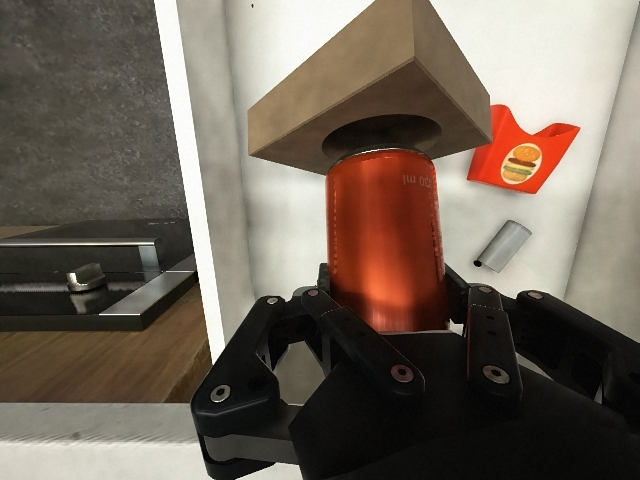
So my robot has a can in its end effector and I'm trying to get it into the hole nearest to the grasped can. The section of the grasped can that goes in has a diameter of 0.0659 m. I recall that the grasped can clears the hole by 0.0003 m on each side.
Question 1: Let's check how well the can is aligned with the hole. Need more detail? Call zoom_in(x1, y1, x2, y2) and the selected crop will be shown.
zoom_in(170, 30, 550, 410)
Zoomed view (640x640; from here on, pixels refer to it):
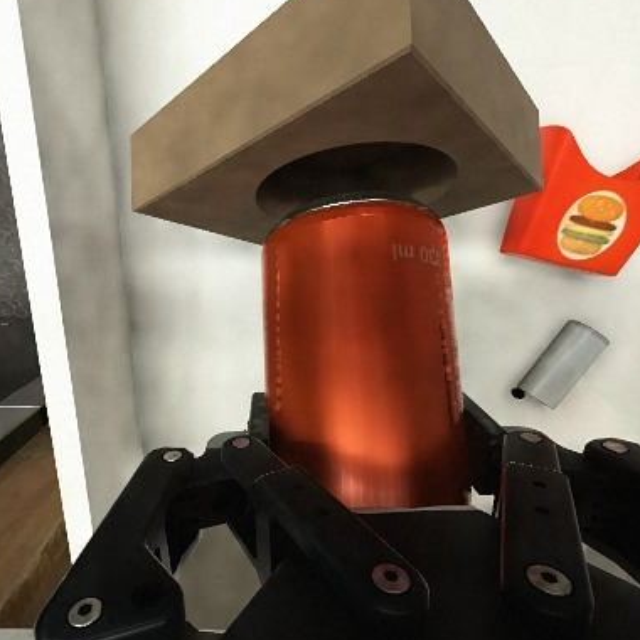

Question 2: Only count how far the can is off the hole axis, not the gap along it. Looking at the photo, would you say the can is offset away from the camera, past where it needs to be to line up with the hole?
Yes

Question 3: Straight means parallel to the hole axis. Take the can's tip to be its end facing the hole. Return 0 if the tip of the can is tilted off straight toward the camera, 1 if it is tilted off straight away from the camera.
1

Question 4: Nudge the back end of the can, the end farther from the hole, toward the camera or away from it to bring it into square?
Away from it

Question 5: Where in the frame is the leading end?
(347, 225)

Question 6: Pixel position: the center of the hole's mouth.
(351, 193)

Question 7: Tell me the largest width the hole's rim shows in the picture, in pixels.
204

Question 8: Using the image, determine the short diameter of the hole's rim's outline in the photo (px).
80

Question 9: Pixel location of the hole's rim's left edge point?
(257, 205)

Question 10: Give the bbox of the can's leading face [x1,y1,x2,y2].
[274, 187, 426, 252]

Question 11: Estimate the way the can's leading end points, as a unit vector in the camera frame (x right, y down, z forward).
[-0.03, -0.99, 0.14]

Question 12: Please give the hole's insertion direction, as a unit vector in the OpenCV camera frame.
[-0.03, -1.00, 0.05]

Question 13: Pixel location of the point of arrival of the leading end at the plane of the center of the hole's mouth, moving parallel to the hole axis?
(347, 207)
